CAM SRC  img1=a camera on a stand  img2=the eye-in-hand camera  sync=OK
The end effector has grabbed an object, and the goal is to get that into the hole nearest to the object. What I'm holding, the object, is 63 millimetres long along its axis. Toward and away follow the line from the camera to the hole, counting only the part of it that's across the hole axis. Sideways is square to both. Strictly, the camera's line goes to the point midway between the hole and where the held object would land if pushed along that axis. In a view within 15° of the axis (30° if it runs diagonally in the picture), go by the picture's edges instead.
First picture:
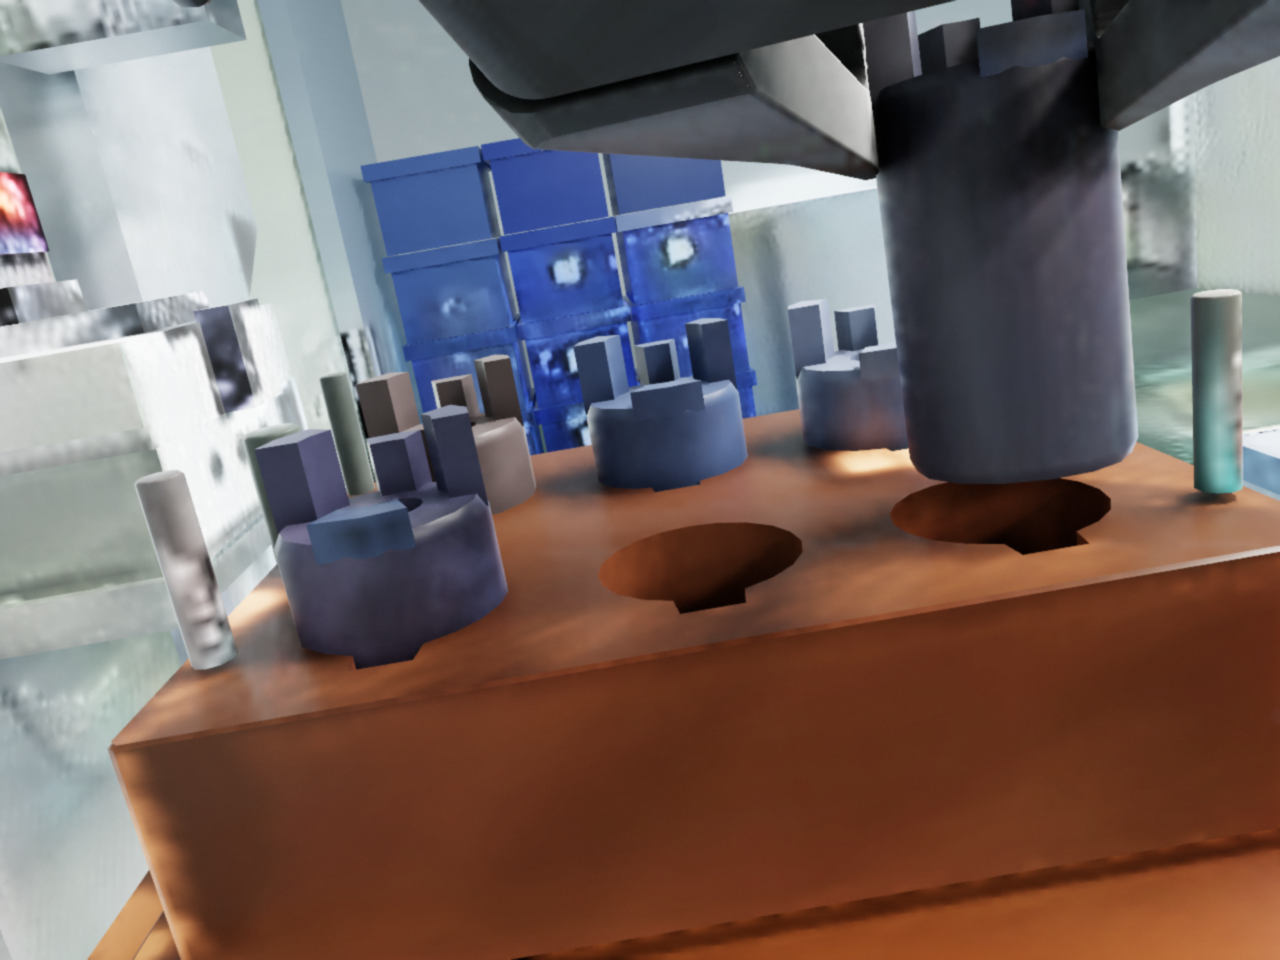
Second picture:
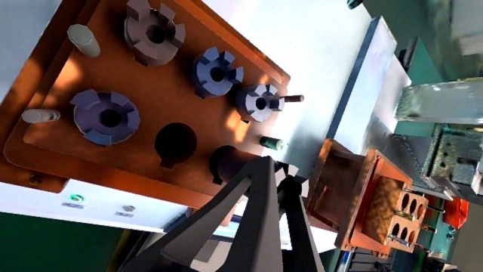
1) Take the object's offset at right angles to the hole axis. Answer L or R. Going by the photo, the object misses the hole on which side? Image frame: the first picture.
R
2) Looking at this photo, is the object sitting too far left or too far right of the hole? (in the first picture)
It's sitting too far right.
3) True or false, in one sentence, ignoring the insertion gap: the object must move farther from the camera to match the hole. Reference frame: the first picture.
False, it must not move farther from the camera.
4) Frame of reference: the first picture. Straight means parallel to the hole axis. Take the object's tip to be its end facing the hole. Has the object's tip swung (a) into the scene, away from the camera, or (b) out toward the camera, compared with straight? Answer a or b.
b
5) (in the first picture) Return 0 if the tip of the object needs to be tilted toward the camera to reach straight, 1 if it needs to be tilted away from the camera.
1
